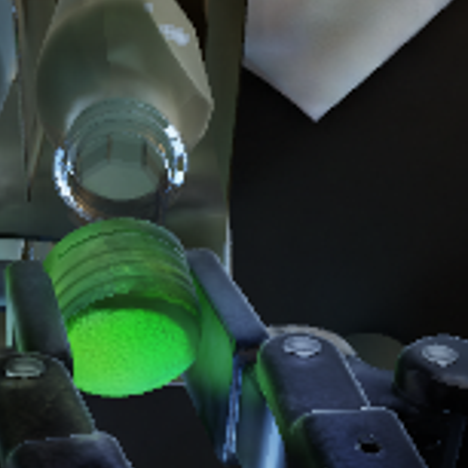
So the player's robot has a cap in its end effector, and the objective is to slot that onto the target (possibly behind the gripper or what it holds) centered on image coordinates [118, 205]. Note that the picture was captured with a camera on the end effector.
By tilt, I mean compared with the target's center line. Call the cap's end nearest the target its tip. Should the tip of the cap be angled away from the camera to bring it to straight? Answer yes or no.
yes

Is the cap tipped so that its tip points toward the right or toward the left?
Its tip points toward the left.

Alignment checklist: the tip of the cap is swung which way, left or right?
left
